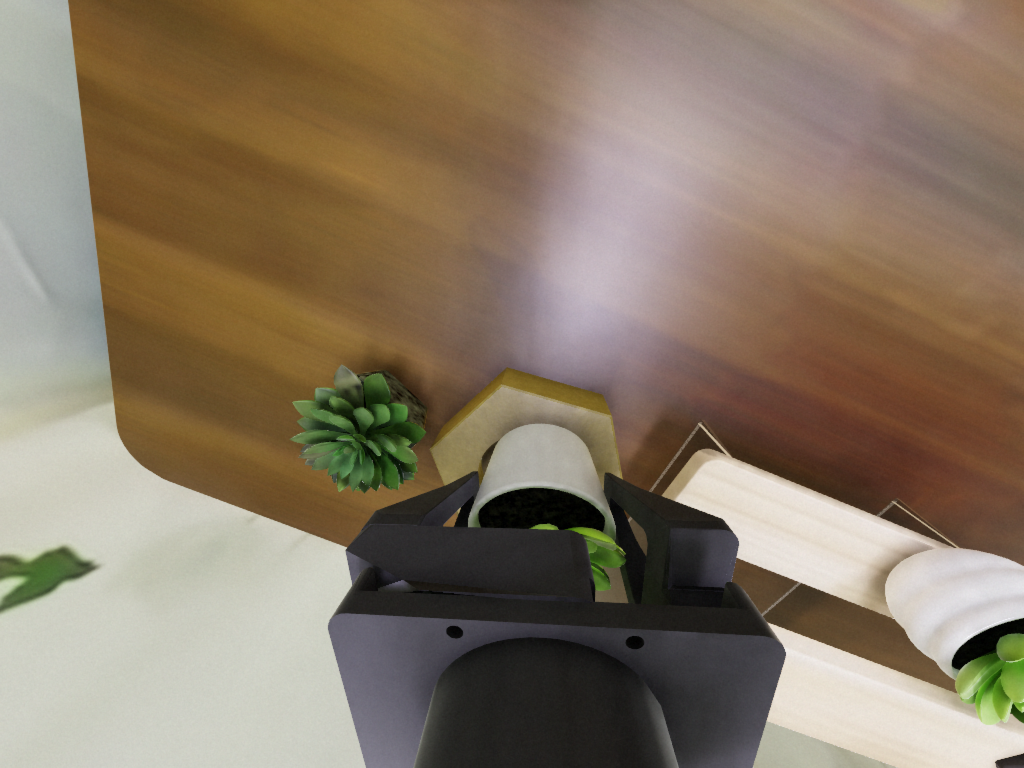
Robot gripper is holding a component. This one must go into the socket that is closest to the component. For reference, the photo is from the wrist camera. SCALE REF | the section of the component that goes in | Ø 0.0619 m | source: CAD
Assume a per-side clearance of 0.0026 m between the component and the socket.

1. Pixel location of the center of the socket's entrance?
(528, 477)

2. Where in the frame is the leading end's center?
(540, 460)

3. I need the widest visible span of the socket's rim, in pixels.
103 px

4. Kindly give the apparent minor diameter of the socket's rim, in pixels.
84 px

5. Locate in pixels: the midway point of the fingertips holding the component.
(540, 481)

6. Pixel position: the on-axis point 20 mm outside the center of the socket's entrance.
(527, 499)

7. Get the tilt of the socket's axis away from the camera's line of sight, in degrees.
38.6°

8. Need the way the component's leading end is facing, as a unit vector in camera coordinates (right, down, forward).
[0.09, -0.49, 0.87]

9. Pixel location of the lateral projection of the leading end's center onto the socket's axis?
(528, 483)

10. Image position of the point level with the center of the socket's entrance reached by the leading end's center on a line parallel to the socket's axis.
(541, 455)

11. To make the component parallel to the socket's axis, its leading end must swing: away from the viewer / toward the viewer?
away

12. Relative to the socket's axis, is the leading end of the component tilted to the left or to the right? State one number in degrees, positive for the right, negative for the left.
-0.5

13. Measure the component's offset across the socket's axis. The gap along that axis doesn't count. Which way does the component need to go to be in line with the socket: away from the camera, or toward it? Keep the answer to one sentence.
It needs to go away from the camera.

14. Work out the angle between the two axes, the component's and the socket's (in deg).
7.6°
